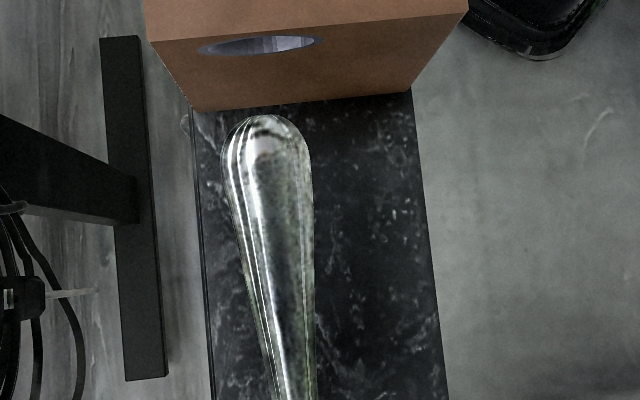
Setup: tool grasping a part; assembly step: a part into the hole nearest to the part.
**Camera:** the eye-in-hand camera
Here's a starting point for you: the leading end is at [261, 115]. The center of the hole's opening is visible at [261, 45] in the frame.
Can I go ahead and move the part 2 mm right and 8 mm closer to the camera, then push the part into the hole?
Not yet. That move goes the wrong way. Swing the part's tail end 13 degrees closer to the camera, pivoting on its leading end. Shift the part 2 mm right and 8 mm farther from the camera. Then guide it straight in.

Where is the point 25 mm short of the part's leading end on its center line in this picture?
[272, 215]

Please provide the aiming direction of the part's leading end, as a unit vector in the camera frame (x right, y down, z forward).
[-0.10, -0.98, -0.15]

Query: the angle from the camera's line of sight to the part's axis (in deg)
89

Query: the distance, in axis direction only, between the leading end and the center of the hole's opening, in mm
20

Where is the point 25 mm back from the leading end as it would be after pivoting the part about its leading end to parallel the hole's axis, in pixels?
[272, 216]

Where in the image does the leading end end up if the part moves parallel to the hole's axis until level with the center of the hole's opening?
[252, 35]

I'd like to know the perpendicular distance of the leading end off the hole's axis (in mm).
8
